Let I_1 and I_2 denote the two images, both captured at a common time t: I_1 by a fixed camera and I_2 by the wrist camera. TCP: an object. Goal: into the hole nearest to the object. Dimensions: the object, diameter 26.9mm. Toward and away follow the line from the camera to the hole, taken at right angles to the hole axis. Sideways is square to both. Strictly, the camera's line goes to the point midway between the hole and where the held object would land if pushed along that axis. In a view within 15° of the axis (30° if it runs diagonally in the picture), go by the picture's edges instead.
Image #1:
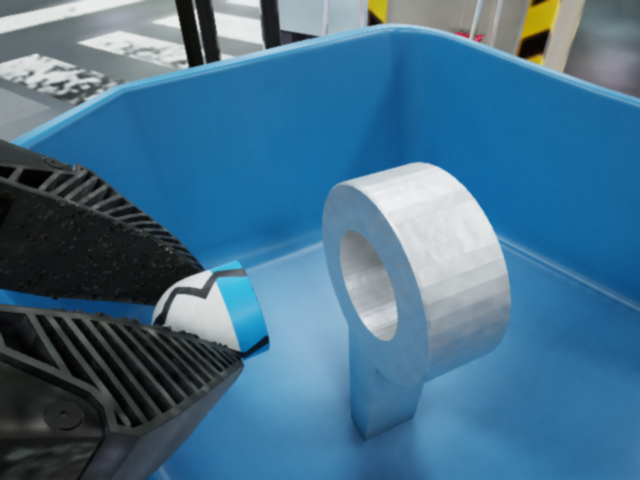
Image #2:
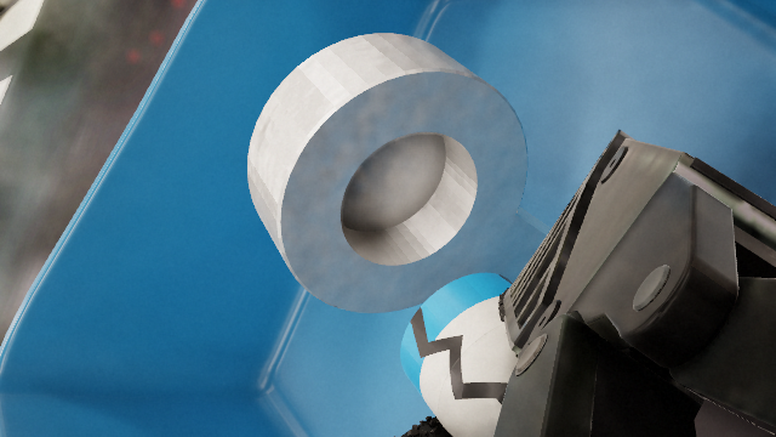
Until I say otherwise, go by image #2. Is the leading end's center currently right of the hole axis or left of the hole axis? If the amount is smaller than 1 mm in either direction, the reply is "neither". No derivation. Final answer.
Left
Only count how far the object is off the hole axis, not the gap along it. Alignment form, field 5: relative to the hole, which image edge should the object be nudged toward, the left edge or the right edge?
Right edge
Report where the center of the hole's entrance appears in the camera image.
[411, 201]
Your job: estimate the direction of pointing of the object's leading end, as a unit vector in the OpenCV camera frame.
[-0.43, -0.47, 0.77]
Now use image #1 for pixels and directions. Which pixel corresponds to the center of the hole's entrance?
[365, 285]
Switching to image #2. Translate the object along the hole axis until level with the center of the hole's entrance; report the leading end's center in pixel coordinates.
[396, 249]
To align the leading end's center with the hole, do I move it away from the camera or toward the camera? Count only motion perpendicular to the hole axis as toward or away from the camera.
Toward
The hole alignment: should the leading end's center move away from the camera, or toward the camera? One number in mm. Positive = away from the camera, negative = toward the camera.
-7.8
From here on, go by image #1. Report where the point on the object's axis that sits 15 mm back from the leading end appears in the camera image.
[200, 324]
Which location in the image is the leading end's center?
[251, 305]
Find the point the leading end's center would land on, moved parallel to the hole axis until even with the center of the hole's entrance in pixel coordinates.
[347, 272]
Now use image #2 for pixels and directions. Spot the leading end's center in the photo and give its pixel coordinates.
[462, 332]
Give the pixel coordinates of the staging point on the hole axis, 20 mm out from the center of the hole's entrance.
[454, 249]
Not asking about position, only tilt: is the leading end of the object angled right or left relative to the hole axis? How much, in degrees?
Left, 2°
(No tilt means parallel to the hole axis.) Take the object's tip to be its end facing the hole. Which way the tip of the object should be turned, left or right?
It should be turned to the right.
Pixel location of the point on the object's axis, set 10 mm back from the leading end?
[490, 364]
